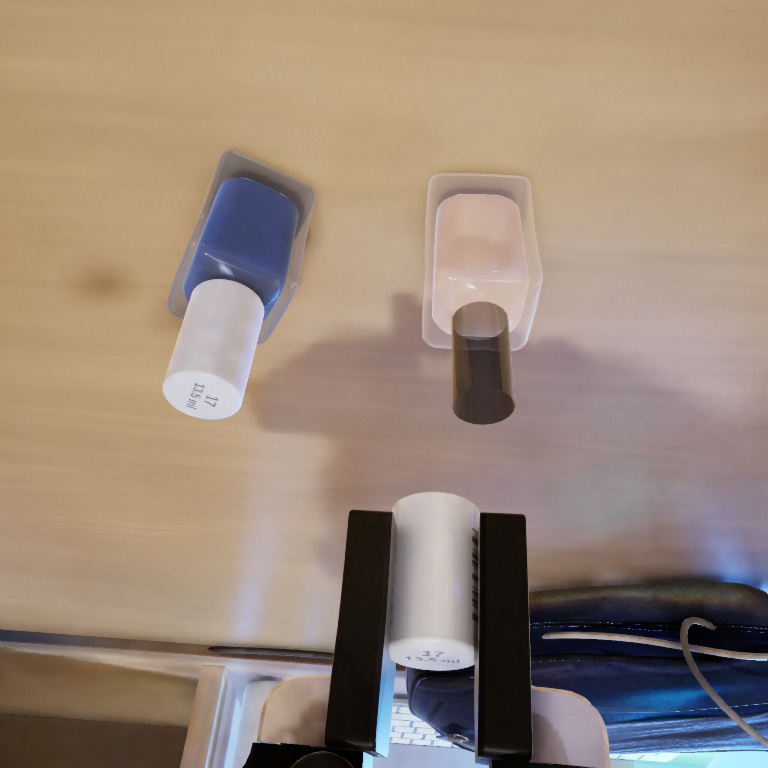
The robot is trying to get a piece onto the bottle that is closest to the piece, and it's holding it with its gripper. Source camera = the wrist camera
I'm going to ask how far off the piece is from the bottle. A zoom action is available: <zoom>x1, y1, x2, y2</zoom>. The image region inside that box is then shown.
<zoom>260, 368, 660, 768</zoom>
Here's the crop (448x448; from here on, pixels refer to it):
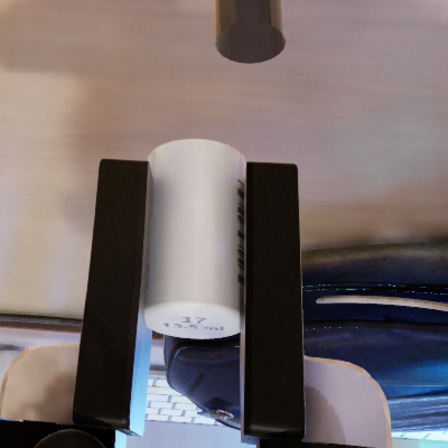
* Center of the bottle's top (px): [250, 43]
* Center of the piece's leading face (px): [196, 162]
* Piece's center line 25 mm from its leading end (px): [193, 307]
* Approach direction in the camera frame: [0.06, -0.78, 0.62]
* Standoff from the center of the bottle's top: 22.4 mm
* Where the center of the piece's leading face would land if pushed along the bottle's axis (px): [197, 58]
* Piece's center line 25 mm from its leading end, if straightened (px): [195, 307]
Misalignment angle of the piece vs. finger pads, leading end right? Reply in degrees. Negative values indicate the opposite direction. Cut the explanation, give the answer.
-1.3
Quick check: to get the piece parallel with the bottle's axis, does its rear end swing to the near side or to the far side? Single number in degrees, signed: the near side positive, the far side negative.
-0.1
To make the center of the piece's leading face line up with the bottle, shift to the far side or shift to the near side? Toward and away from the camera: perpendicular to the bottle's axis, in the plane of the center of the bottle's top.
Near side
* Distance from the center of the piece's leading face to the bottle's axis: 11.0 mm
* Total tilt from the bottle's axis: 0.5°
